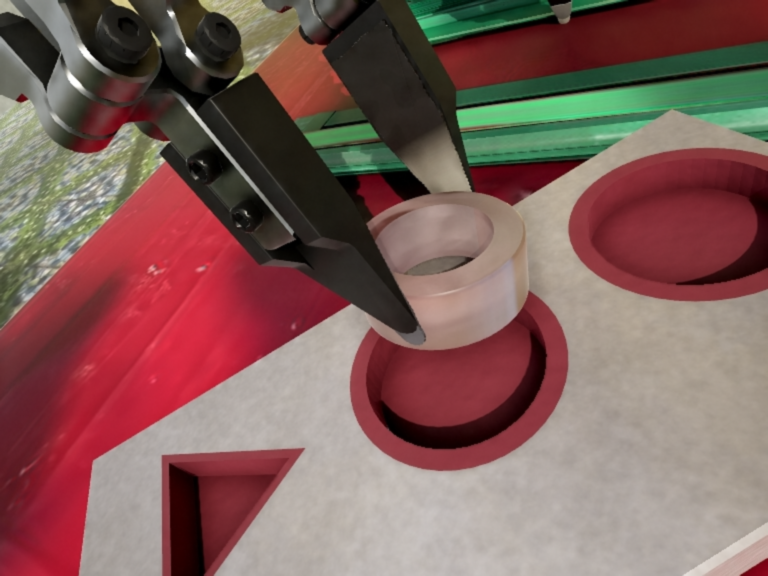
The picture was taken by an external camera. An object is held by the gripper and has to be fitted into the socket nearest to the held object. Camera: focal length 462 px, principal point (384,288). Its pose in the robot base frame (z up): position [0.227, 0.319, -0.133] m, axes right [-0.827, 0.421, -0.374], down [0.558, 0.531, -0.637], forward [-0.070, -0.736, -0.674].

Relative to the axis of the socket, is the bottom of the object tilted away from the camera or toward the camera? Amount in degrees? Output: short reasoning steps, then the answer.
Bottom at (443,289)
10 mm back along its center line: (437,258)
If it were straight, that would be at (431,263)
The difference has a component of 2.2 px away from the camera
At about 2.77 px/mm, that's 2.2 / 2.77 = 0.8 mm
Its back end leans asin(0.8 / 10) = 5° that way, so its bottom points toward the camera
Final answer: toward, 5°
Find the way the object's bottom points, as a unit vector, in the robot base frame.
[0.18, 0.04, -0.98]
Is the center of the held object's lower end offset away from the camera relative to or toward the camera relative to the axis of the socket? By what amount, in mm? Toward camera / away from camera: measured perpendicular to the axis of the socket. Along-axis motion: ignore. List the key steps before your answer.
Bottom at (443,289), socket at (450,359)
Gap along the axis ≈ 4.7 mm
Pushed straight in, it lands at (448,300)
Its miss has a component of 53.6 px away from the camera
Scale that way ≈ 3.11 px/mm
Offset = 53.6 / 3.11 = 17.2 mm
Final answer: away, 17.2 mm
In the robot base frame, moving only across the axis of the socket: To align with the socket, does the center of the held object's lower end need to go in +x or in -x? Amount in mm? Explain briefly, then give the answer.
Move right ≈ -6.0 mm, along [-0.98, 0.21, 0.00]
Move away from the camera ≈ -17.3 mm, along [-0.21, -0.98, 0.00]
x: -6.0 × -0.98 + -17.3 × -0.21 = 9.5 mm
Final answer: +x, 9.5 mm
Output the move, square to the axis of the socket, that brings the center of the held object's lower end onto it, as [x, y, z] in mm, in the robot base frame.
[9.5, 15.6, 0.0]
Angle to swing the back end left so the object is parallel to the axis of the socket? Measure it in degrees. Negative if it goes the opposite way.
+9
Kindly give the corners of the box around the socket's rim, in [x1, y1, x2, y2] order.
[366, 288, 546, 448]
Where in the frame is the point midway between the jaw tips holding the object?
(450,278)
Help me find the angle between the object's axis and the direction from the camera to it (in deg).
50°
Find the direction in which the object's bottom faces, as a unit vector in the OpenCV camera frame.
[0.24, 0.75, 0.62]
